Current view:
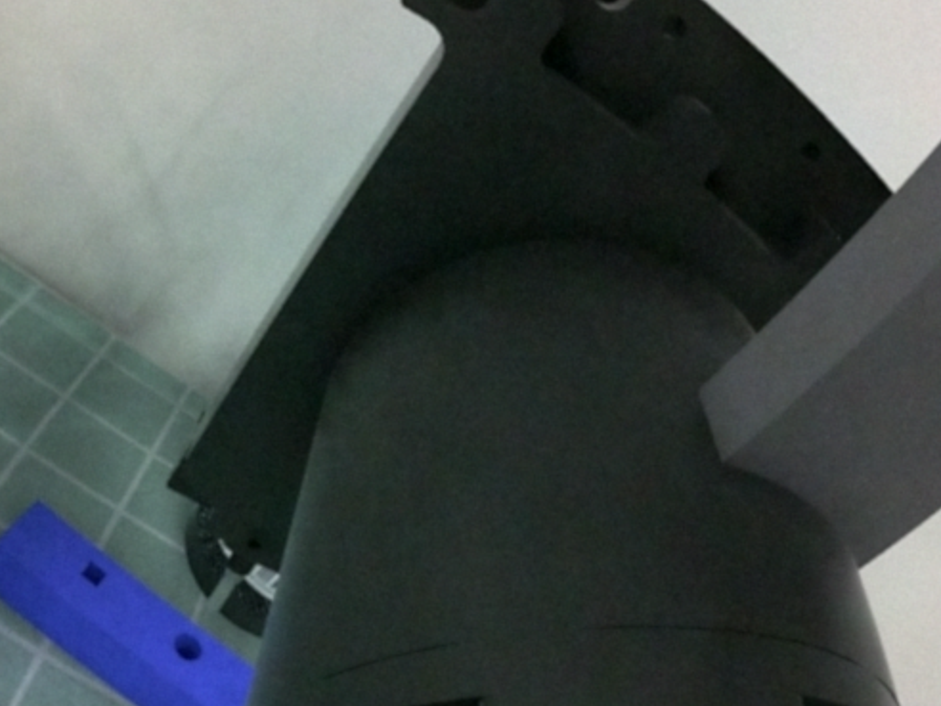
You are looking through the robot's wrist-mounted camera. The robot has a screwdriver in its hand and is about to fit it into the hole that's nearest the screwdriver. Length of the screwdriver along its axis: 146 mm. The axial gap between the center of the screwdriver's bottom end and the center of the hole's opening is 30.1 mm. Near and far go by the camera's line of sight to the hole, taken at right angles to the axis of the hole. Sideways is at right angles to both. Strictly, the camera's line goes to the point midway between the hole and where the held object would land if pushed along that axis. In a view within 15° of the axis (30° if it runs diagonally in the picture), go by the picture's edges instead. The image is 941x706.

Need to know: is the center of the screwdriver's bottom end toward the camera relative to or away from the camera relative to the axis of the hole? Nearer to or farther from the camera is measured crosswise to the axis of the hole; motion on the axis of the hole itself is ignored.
Toward
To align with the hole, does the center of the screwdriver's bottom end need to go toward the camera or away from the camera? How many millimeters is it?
Away, 6 mm
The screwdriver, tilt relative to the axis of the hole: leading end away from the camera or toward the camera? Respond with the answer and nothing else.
Toward
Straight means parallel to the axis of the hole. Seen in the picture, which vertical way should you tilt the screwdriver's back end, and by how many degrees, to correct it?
Down, 11°
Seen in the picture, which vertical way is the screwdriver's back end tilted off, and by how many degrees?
Up, 11°
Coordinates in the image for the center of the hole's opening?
(187, 647)
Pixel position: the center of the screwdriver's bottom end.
(212, 607)
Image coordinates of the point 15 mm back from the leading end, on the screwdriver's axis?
(235, 571)
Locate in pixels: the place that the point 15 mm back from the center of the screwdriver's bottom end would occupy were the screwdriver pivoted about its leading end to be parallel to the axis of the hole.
(236, 583)
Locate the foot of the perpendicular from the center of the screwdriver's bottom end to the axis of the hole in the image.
(231, 606)
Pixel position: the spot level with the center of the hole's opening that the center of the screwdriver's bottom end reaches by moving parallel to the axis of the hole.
(169, 648)
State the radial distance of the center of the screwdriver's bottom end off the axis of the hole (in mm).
7 mm
